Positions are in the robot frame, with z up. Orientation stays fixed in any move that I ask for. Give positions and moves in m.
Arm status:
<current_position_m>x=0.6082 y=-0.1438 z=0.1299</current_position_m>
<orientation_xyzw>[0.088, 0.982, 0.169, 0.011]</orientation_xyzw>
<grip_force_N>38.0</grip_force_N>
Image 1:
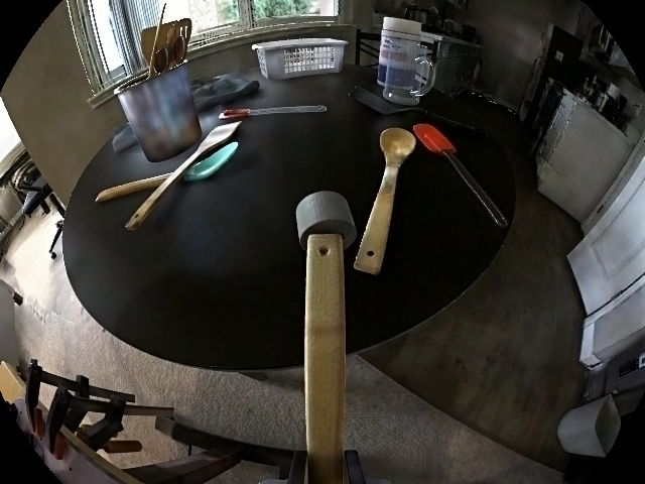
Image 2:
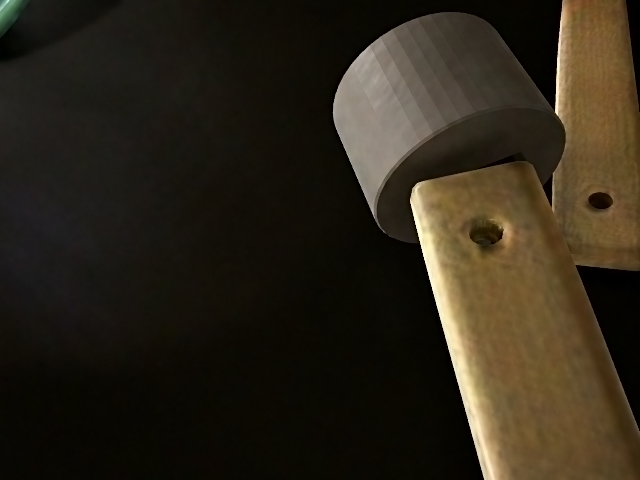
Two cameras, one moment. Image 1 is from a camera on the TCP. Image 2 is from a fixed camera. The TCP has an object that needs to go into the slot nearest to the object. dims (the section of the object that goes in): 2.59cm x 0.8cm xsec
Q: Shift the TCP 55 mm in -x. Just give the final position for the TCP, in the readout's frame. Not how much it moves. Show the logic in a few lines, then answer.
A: Now at x=0.6082 y=-0.1438 z=0.1299
Move by x=-0.0550 y=0.0000 z=0.0000
x: 0.6082 - 0.0550 = 0.5532
y: -0.1438 + 0.0000 = -0.1438
z: 0.1299 + 0.0000 = 0.1299
Answer: x=0.5532 y=-0.1438 z=0.1299
